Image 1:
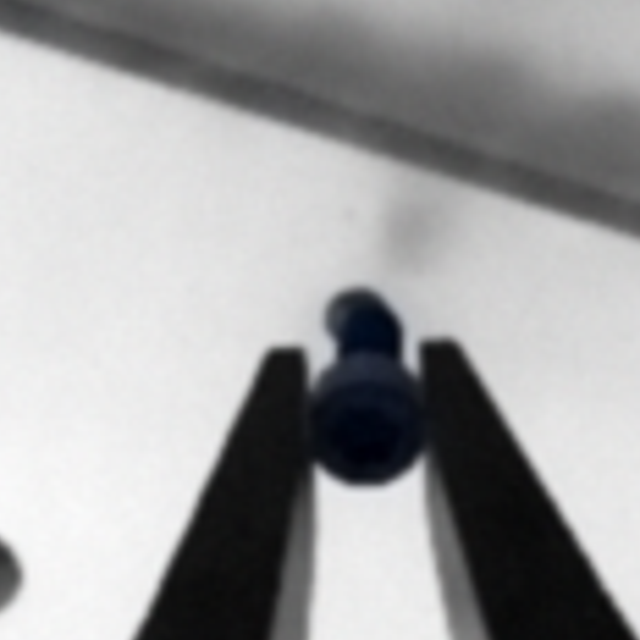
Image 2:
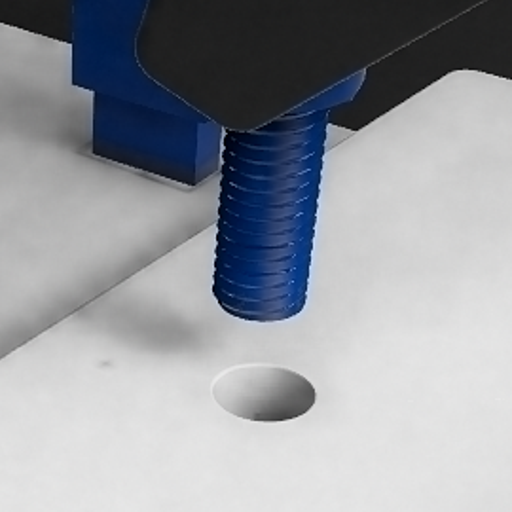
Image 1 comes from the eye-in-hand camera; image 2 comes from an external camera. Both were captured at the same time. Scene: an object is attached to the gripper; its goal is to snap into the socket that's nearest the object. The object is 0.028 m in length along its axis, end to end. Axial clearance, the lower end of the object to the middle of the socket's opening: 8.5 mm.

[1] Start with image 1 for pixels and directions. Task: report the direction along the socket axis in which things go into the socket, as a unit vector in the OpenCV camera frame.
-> [0.01, -0.41, 0.91]
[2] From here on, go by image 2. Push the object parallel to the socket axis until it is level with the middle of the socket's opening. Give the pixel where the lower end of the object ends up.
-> [249, 377]
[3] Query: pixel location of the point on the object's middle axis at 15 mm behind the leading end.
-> [274, 141]
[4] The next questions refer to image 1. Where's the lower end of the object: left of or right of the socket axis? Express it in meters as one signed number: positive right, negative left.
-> +0.002
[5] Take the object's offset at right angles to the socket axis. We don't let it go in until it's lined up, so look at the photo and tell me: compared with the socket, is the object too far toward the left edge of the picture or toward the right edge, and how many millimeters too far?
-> Toward the right edge, 2 mm
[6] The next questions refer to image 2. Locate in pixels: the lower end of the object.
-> [258, 297]
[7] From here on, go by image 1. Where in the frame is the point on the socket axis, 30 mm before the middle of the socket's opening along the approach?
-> [355, 422]
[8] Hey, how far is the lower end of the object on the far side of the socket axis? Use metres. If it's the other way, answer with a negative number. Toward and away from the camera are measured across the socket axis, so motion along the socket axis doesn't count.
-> -0.002
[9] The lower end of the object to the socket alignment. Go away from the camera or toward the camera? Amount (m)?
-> Away, 0.002 m
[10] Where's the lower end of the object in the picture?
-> [371, 332]
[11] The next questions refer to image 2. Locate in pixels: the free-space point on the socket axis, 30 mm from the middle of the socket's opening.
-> [301, 75]
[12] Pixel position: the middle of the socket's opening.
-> [263, 391]
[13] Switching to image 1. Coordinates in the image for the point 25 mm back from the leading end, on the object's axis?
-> [366, 421]
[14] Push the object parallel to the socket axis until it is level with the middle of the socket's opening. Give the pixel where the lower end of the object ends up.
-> [371, 307]
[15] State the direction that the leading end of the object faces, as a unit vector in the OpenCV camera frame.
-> [0.04, -0.40, 0.91]
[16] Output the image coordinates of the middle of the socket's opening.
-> [358, 319]
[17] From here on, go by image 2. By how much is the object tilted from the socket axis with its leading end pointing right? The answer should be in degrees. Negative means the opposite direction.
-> +1
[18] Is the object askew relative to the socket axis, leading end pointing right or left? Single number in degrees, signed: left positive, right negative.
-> -1
